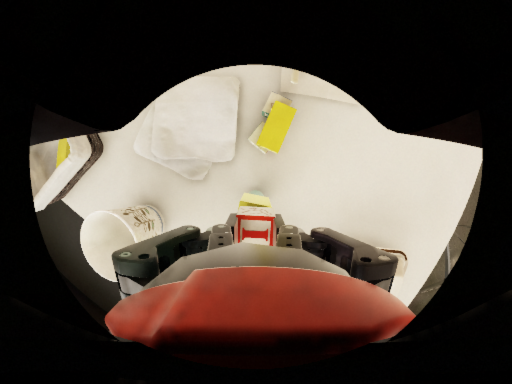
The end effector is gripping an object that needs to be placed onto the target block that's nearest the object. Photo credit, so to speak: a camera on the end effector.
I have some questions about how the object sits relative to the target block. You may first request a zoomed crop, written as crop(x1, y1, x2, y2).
crop(210, 180, 310, 280)
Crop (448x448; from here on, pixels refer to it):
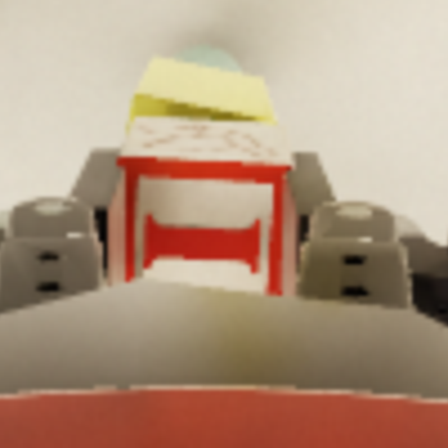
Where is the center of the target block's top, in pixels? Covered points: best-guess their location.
[191, 177]
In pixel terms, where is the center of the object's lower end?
[206, 193]
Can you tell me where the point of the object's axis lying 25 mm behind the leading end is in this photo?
[202, 235]
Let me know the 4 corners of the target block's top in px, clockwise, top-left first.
[132, 92], [278, 120], [248, 259], [106, 231]
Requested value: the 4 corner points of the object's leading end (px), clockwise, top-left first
[133, 115], [286, 123], [276, 267], [129, 259]
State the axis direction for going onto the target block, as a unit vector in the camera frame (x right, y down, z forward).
[0.00, -0.13, 0.99]
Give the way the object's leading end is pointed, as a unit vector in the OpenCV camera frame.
[0.03, -0.16, 0.99]
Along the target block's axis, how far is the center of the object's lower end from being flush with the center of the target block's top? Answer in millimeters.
Unclear when looking along the axis: roughly 0 to 14 mm. A look from the side would settle it.
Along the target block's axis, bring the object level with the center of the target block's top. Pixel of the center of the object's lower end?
[206, 188]
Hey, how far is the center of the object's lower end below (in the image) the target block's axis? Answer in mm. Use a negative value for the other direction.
+2.2
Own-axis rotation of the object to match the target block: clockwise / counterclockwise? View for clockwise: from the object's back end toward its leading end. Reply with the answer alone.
clockwise
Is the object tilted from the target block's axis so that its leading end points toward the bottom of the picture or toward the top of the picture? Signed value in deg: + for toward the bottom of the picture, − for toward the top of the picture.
-2.1
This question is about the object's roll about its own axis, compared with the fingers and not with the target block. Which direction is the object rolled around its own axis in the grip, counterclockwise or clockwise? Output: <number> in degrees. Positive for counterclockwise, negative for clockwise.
-2.1
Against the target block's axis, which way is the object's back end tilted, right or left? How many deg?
left, 1.2°
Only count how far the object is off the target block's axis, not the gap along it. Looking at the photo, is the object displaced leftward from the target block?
No
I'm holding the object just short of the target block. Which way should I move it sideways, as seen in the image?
Left.
